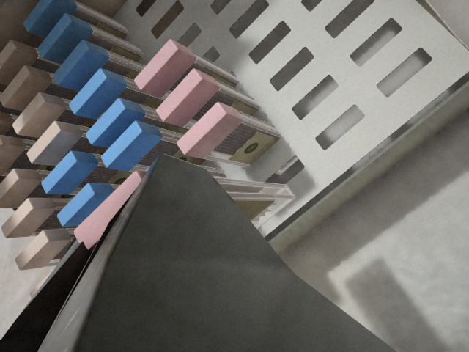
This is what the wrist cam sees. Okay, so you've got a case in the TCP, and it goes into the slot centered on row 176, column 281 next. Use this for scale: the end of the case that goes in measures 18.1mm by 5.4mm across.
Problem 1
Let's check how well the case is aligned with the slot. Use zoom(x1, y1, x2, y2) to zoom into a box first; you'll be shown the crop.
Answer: zoom(190, 150, 360, 320)
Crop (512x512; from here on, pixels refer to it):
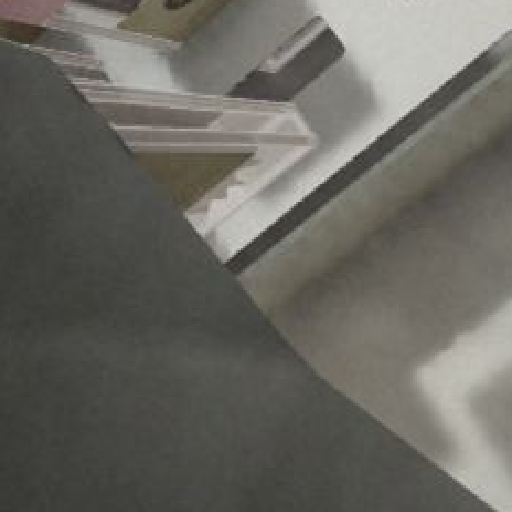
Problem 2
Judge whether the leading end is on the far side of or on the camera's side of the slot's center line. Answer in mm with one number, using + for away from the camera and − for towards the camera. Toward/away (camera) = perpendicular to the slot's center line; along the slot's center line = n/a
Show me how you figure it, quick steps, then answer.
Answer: Leading end at (244, 174), slot at (277, 80)
Gap along the axis ≈ 17.6 mm
Pushed straight in, it lands at (306, 177)
Its miss has a component of 39.1 px towards the camera
Scale that way ≈ 8.04 px/mm
Offset = 39.1 / 8.04 = 4.9 mm
Answer: -4.9
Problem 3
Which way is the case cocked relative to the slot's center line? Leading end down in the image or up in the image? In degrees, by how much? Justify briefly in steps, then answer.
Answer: Leading end at (244, 174)
20 mm back along its center line: (160, 177)
If it were straight, that would be at (156, 172)
The difference has a component of 4.7 px down in the image
At about 10.97 px/mm, that's 4.7 / 10.97 = 0.4 mm
Its back end leans asin(0.4 / 20) = 1° that way, so its leading end points up in the image
Answer: 1 degree up
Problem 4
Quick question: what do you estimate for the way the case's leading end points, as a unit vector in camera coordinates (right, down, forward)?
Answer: [0.45, 0.05, 0.89]
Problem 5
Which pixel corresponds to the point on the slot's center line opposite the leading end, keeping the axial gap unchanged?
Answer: (213, 68)
